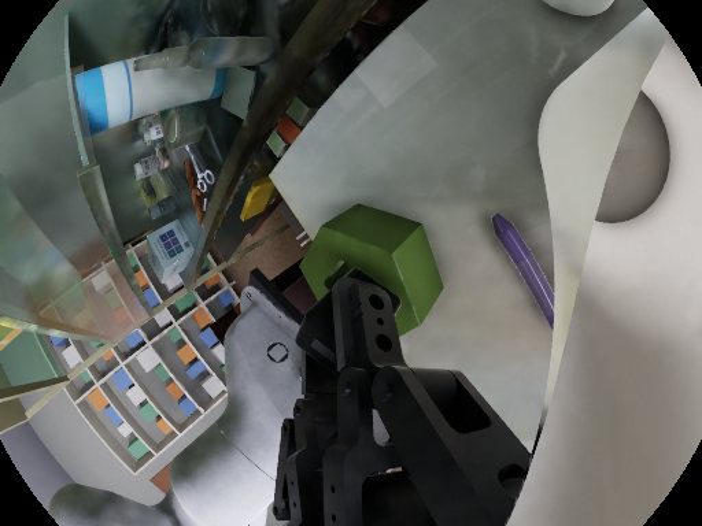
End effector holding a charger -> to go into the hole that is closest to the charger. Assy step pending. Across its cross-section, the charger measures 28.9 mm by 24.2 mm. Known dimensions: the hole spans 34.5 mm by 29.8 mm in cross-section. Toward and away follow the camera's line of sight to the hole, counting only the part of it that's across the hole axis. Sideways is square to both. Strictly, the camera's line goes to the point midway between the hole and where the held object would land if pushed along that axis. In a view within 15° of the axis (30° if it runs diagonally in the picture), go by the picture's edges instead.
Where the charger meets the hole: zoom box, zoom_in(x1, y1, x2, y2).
zoom_in(230, 170, 490, 430)
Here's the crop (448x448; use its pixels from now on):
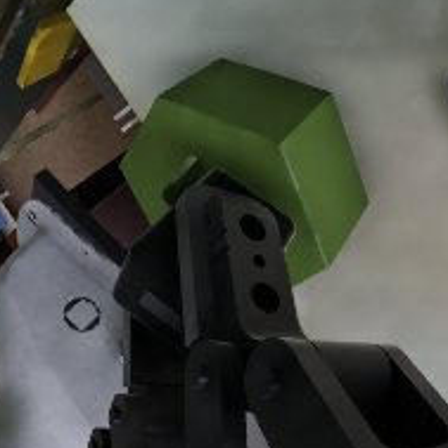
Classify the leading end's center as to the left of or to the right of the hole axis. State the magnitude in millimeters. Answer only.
right, 8 mm
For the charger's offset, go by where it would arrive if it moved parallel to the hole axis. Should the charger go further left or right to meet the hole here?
left
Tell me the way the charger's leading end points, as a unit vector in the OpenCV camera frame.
[0.46, -0.42, 0.78]
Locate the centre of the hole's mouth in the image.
(211, 213)
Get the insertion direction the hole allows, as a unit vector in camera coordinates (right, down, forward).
[0.58, -0.49, 0.65]
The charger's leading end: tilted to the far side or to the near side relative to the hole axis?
far side
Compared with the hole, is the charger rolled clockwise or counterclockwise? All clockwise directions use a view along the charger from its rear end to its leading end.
counterclockwise
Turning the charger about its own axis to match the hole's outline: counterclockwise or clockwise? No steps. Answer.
clockwise
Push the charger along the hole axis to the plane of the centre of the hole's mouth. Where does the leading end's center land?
(252, 207)
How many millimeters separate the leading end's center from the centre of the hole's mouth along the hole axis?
6 mm
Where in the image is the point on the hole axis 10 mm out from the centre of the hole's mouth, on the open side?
(193, 231)
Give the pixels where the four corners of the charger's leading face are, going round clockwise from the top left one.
(218, 162), (300, 220), (263, 267), (189, 215)
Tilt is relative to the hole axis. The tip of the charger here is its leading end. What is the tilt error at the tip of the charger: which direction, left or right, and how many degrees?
Left, 3°
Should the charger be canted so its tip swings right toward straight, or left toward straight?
Right
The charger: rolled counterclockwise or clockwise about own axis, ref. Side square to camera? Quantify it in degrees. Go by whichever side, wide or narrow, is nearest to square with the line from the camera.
counterclockwise, 3°
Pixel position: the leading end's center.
(241, 218)
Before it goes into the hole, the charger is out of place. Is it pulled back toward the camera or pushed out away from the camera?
Pulled back
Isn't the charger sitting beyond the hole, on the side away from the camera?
No
